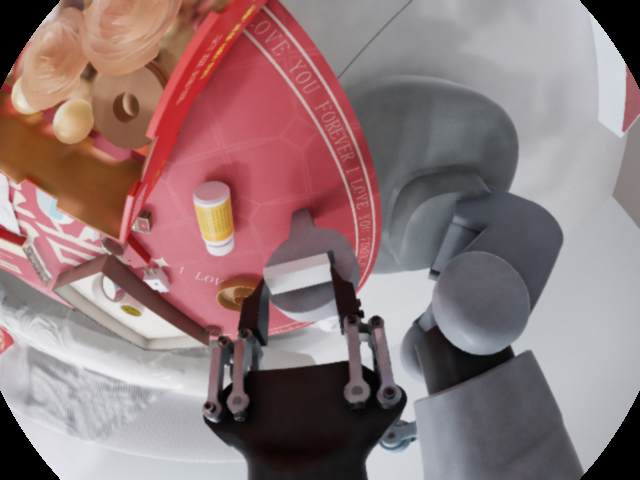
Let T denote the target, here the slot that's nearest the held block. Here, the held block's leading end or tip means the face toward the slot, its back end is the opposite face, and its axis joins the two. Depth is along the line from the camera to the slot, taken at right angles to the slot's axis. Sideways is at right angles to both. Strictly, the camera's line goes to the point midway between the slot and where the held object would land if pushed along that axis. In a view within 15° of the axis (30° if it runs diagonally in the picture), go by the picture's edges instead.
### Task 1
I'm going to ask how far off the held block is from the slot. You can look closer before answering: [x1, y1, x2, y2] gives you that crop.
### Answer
[250, 230, 360, 340]
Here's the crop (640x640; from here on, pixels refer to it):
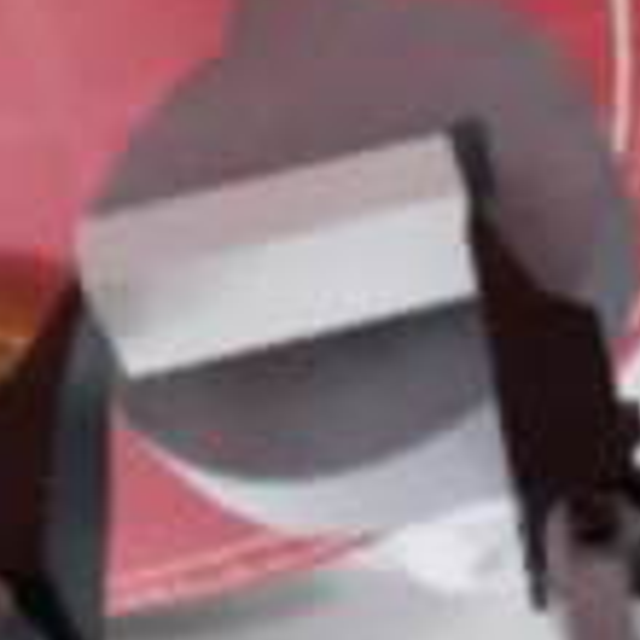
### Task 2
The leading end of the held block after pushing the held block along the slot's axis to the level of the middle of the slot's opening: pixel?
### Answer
[316, 327]
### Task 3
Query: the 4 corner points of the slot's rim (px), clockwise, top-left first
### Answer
[162, 223], [481, 114], [498, 193], [165, 302]
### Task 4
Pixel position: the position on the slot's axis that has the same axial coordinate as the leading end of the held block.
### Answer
[303, 186]
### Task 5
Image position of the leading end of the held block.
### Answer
[297, 306]
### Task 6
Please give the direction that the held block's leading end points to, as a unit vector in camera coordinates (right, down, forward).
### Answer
[0.12, 0.69, 0.71]
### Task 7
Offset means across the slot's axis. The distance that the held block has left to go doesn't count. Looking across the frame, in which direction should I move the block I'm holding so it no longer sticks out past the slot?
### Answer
To the right.
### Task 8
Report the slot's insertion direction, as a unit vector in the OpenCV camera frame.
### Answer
[0.35, 0.60, 0.72]
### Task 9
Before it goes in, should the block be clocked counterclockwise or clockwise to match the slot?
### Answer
clockwise
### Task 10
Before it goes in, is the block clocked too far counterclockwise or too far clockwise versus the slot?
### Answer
counterclockwise
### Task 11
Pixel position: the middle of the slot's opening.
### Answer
[321, 209]
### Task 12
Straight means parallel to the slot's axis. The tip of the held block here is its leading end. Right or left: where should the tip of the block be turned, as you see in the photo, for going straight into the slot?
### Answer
right
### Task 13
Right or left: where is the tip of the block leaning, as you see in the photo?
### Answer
left
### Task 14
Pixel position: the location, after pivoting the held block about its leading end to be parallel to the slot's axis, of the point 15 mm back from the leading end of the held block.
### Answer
[250, 252]
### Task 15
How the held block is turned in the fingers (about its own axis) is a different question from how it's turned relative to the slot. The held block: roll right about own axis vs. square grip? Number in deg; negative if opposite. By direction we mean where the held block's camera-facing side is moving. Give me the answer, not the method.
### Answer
6
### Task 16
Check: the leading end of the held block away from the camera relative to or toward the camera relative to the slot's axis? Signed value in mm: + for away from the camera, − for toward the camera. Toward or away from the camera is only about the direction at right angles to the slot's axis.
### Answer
-17
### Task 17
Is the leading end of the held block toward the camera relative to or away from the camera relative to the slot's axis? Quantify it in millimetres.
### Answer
toward, 17 mm
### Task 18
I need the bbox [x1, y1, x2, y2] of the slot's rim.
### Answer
[162, 114, 498, 302]
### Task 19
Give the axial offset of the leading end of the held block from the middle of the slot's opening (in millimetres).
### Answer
7 mm
